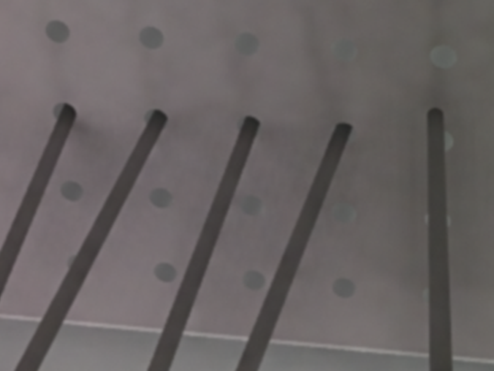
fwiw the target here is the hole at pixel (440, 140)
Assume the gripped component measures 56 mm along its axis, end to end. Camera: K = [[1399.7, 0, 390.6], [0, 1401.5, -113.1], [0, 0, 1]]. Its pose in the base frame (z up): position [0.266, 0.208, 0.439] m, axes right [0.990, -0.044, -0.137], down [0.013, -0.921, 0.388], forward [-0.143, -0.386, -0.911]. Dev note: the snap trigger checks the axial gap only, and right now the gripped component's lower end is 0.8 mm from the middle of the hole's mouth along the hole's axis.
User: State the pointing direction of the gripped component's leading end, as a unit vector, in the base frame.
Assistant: [-0.12, -0.08, -0.99]
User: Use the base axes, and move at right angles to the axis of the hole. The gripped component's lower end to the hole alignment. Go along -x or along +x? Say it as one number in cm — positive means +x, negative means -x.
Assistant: +0.03
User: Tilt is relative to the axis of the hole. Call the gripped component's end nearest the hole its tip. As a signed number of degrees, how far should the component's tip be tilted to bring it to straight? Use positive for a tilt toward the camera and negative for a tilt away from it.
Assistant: +6°
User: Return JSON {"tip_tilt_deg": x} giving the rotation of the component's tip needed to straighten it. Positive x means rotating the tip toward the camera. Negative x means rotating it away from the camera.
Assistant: {"tip_tilt_deg": 6}
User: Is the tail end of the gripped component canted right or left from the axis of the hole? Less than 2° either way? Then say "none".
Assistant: right
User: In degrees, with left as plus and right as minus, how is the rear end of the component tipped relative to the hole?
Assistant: -6°
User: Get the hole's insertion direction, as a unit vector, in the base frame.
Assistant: [0.00, 0.00, -1.00]
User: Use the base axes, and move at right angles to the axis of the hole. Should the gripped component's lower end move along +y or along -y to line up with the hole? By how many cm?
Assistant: -y, 0.38 cm
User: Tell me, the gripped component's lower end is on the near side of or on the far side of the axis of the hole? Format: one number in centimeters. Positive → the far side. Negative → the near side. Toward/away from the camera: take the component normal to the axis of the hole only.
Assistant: -0.37
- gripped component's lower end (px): [435, 112]
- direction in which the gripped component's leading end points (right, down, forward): [0.02, -0.32, 0.95]
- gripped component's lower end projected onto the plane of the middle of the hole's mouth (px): [436, 108]
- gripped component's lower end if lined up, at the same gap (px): [439, 145]
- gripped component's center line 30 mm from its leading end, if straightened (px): [394, 312]
